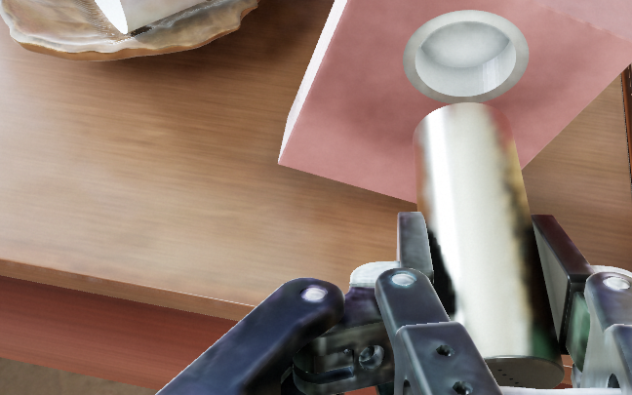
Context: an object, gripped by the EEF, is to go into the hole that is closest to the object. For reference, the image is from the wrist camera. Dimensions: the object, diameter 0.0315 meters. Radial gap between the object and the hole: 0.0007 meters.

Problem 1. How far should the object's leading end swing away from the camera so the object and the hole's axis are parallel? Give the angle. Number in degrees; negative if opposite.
-1

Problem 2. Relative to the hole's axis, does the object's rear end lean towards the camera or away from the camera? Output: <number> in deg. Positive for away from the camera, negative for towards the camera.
-1

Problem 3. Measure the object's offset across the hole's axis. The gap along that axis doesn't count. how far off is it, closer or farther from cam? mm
farther, 10.0 mm
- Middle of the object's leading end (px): (461, 137)
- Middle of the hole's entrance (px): (464, 61)
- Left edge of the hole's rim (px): (415, 64)
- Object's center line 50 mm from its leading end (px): (481, 277)
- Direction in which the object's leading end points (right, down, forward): [-0.01, -0.79, 0.62]
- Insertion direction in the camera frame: [0.08, -0.80, 0.59]
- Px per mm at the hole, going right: 3.1
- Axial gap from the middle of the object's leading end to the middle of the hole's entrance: 24.6 mm
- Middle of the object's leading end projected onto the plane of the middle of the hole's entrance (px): (460, 83)
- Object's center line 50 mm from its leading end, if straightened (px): (464, 279)
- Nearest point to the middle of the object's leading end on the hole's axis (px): (466, 116)
